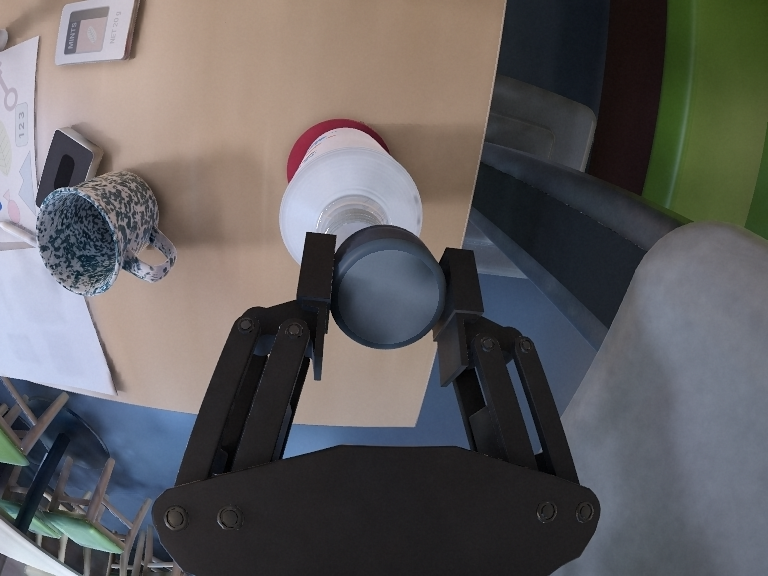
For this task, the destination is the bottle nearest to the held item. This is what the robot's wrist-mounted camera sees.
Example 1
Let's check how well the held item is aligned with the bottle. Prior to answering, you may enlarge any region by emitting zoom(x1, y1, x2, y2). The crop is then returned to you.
zoom(280, 110, 520, 350)
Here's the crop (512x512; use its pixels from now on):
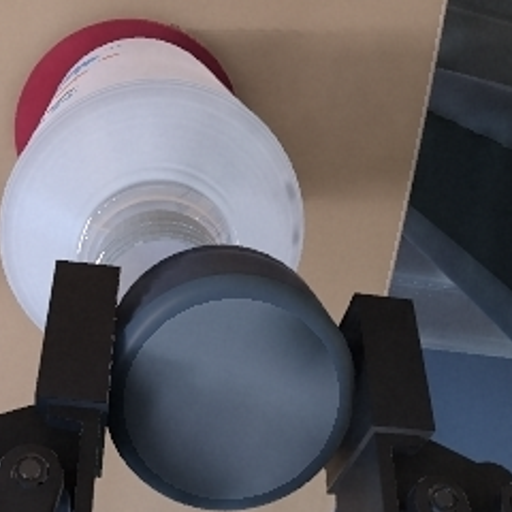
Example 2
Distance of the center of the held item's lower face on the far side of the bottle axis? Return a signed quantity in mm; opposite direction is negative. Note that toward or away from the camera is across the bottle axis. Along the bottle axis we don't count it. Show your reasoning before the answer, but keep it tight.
Leading end at (218, 354), bottle at (162, 302)
Gap along the axis ≈ 28.9 mm
Pushed straight on, it lands at (198, 278)
Its miss has a component of 16.1 px towards the camera
Scale that way ≈ 5.44 px/mm
Offset = 16.1 / 5.44 = 3.0 mm
Answer: -3.0
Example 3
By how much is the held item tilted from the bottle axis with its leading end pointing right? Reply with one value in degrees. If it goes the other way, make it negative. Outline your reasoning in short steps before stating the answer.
Leading end at (218, 354)
10 mm back along its center line: (226, 380)
If it were straight, that would be at (227, 389)
The difference has a component of 0.2 px left
At about 8.0 px/mm, that's 0.2 / 8.0 = 0.0 mm
Its tail end leans asin(0.0 / 10) = 0° that way
Answer: 0
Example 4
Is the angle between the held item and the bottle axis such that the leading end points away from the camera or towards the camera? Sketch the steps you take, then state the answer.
If it were straight, the held item would be seen about 27° from end-on
It's seen about 20° from end-on
Its tail end leans 27 - 20 = 7° towards the camera, so its leading end points away from the camera
Answer: Away
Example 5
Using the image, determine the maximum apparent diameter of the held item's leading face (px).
224
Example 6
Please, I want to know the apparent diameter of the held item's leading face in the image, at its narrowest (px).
210
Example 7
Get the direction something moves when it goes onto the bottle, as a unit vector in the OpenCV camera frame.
[-0.12, -0.47, 0.87]
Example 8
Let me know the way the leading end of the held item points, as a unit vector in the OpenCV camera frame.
[-0.10, -0.36, 0.93]
